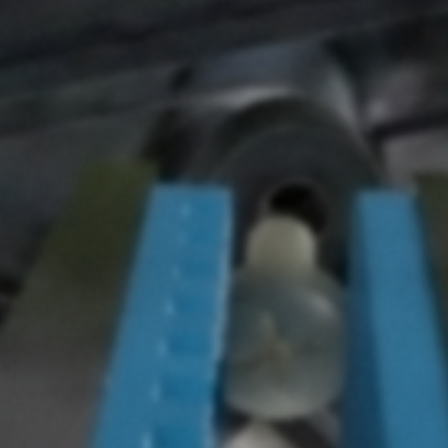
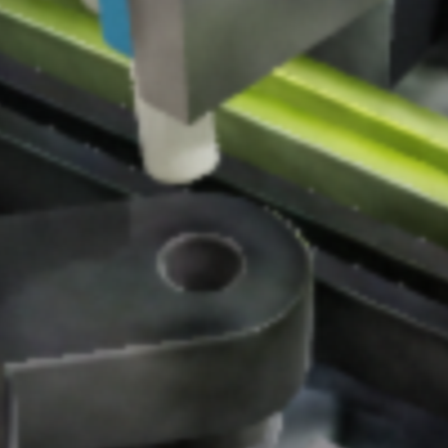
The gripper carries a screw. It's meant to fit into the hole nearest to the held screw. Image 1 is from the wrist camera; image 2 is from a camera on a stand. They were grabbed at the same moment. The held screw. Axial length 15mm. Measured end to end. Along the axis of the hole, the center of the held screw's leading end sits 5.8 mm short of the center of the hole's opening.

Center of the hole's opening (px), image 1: (296, 213)
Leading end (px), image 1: (280, 245)
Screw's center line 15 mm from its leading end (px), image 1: (277, 353)
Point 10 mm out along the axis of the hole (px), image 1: (317, 269)
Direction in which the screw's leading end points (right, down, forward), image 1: [0.02, -0.41, 0.91]
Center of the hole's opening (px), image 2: (201, 262)
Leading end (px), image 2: (181, 165)
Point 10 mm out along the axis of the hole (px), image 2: (205, 118)
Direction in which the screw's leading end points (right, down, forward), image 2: [0.13, 0.80, 0.59]
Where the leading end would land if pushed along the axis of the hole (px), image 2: (179, 247)
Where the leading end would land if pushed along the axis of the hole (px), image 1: (270, 214)
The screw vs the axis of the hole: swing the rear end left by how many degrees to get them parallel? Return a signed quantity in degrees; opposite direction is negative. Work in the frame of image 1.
-7
